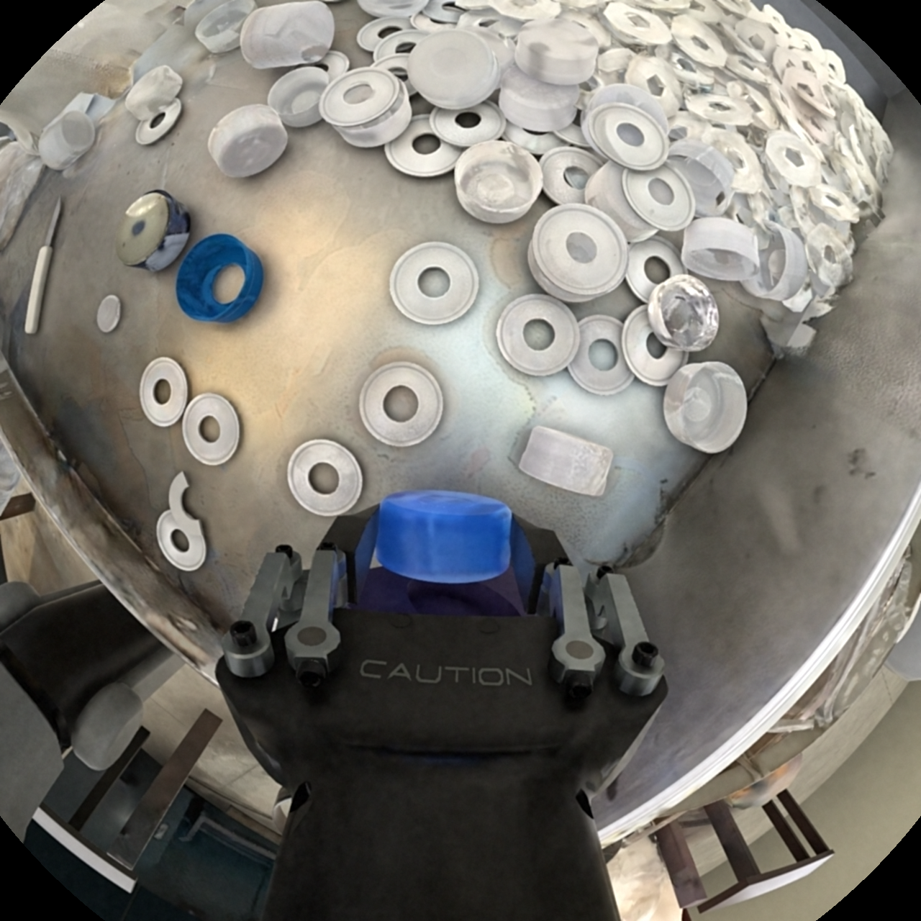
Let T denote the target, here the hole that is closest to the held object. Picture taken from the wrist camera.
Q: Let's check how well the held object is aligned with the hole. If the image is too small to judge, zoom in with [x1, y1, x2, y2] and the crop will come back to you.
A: [270, 370, 650, 750]
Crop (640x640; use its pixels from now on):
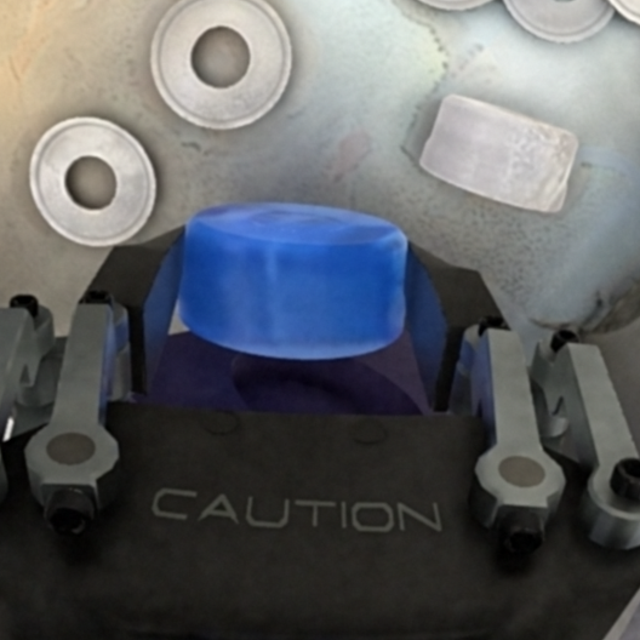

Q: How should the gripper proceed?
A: Tilt the held object's back end 17° right and 2° to the near side, pivoting on its leading end. Shift the held object 19.0 mm right and 11.5 mm to the far side. Then guide it straight in.

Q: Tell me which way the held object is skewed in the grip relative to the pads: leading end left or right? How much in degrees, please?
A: 0°
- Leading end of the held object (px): [290, 315]
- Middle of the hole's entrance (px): [332, 397]
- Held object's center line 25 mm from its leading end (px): [297, 221]
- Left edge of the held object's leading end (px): [183, 300]
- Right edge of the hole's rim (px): [428, 434]
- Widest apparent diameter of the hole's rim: 211 px
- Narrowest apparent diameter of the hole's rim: 100 px
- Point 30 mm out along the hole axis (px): [371, 307]
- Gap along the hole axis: 23.6 mm
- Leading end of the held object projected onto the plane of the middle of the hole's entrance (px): [261, 388]
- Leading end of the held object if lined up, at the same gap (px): [363, 327]
